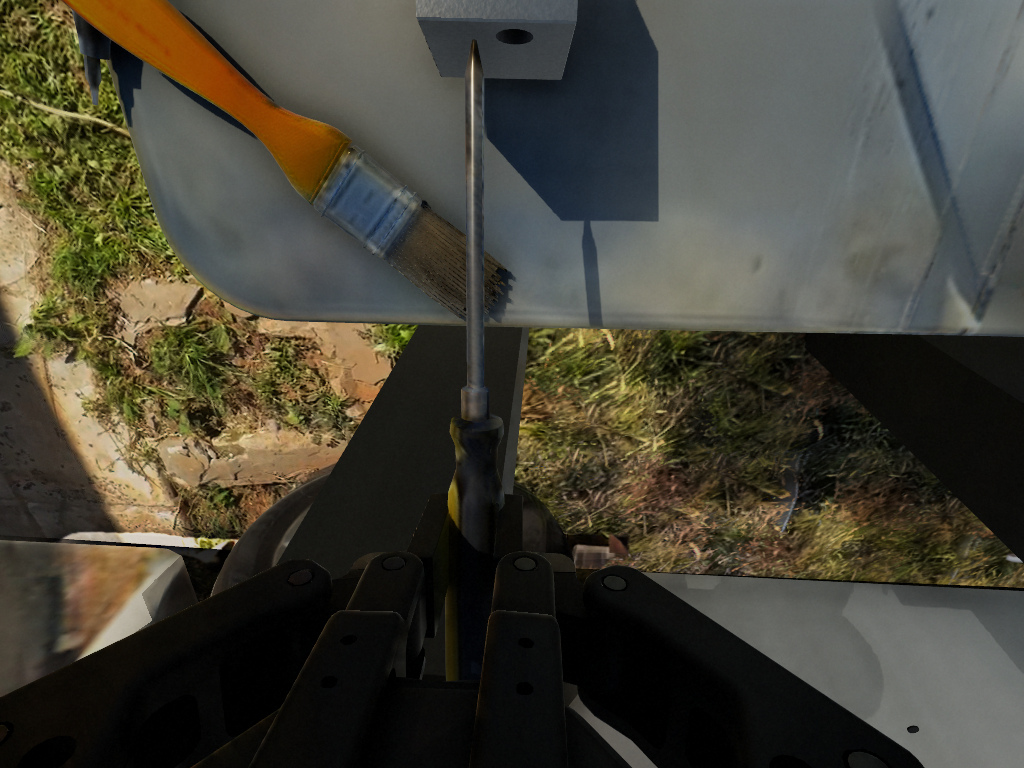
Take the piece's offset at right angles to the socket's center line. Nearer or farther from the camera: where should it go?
farther
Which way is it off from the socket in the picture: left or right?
Left
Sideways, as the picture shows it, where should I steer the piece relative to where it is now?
Further right
